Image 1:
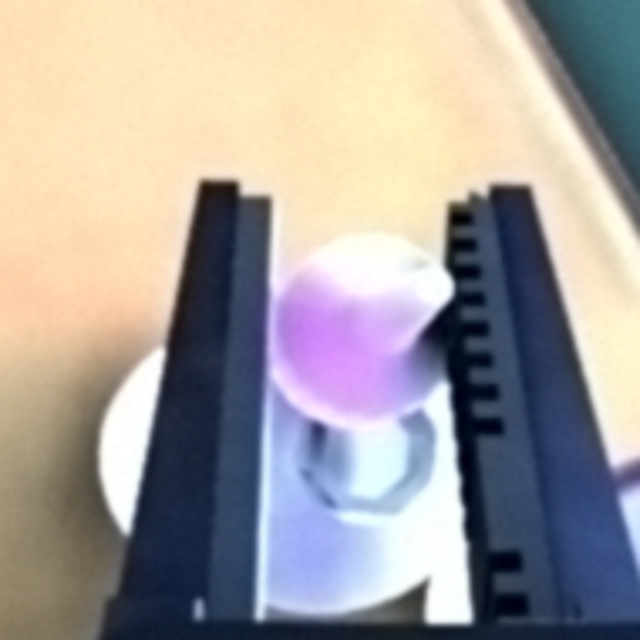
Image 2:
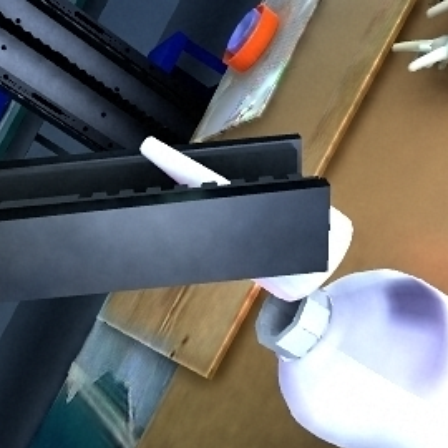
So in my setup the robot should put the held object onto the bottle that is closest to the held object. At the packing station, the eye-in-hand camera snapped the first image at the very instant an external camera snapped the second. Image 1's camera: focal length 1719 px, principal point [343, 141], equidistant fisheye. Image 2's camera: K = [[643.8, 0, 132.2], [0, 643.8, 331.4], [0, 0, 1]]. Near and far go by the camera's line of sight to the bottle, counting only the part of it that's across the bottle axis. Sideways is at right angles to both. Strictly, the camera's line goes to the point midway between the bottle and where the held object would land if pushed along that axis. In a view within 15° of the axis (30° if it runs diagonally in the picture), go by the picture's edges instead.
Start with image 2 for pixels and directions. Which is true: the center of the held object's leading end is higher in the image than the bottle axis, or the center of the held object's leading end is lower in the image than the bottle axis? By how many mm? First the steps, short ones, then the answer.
Leading end at [316, 260], bottle at [279, 311]
Gap along the axis ≈ 0.2 mm
Pushed straight on, it lands at [317, 261]
Its miss has a component of 62.2 px toward the top of the picture
Scale that way ≈ 6.11 px/mm
Offset = 62.2 / 6.11 = 10.2 mm
=> higher, 10.2 mm

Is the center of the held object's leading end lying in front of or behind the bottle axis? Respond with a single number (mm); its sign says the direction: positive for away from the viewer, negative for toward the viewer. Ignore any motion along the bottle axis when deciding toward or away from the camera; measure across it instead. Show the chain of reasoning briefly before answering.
Leading end at [316, 260], bottle at [279, 311]
Gap along the axis ≈ 0.2 mm
Pushed straight on, it lands at [317, 261]
Its miss has a component of 2.7 px toward the viewer
Scale that way ≈ 3.16 px/mm
Offset = 2.7 / 3.16 = 0.9 mm
=> -0.9
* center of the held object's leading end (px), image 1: [351, 339]
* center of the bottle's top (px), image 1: [373, 447]
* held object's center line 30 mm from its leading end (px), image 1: [414, 294]
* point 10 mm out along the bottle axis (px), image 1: [394, 443]
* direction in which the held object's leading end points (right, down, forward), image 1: [-0.16, 0.23, 0.96]
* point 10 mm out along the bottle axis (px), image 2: [234, 283]
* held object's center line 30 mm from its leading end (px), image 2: [171, 159]
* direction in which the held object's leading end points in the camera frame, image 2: [0.82, 0.46, 0.35]
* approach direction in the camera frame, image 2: [0.82, 0.44, 0.36]
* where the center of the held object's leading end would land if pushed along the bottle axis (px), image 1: [350, 340]

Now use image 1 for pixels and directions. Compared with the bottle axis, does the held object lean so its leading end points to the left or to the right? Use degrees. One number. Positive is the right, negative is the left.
1
